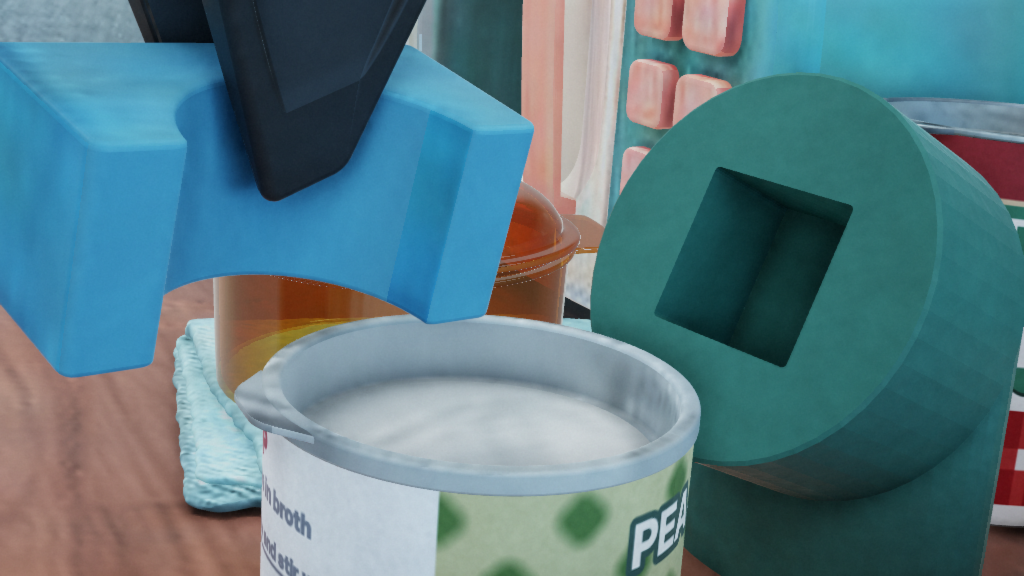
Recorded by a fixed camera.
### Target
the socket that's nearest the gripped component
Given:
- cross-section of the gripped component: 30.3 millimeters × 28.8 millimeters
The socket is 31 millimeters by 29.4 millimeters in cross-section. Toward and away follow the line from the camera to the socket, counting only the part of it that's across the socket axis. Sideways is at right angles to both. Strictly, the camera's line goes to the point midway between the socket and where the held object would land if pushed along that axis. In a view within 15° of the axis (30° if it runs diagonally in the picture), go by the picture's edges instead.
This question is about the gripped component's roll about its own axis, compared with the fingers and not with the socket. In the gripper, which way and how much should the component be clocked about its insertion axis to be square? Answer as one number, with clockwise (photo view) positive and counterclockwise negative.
-12°
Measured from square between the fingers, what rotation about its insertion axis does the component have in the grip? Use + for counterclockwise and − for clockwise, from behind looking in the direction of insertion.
-12°
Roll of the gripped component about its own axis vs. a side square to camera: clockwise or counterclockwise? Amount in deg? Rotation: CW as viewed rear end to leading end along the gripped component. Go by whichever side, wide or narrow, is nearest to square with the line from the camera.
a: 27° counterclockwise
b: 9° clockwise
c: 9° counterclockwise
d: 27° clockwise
d
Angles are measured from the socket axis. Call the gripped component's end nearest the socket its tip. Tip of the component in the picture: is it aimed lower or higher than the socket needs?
higher
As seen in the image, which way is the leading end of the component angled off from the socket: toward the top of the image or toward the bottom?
top
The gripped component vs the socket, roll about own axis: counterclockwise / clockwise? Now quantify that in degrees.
12° clockwise
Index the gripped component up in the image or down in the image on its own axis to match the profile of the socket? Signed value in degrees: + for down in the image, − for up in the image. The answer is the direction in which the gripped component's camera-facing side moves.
-12
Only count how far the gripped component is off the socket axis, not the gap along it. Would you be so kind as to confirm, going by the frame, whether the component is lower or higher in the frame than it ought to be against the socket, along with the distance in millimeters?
Lower, 10 mm
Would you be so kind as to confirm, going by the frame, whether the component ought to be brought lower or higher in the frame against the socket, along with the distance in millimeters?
Higher, 10 mm
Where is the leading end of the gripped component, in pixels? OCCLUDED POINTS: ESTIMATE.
(449, 177)
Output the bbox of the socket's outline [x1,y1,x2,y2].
[652, 165, 854, 368]
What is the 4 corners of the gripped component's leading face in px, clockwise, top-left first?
(410, 42), (541, 125), (490, 318), (370, 222)
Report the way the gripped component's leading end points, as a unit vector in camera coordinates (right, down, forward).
[0.76, -0.10, 0.65]
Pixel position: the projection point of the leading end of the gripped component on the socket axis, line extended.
(475, 114)
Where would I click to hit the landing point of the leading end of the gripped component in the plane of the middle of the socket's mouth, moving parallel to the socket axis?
(728, 314)
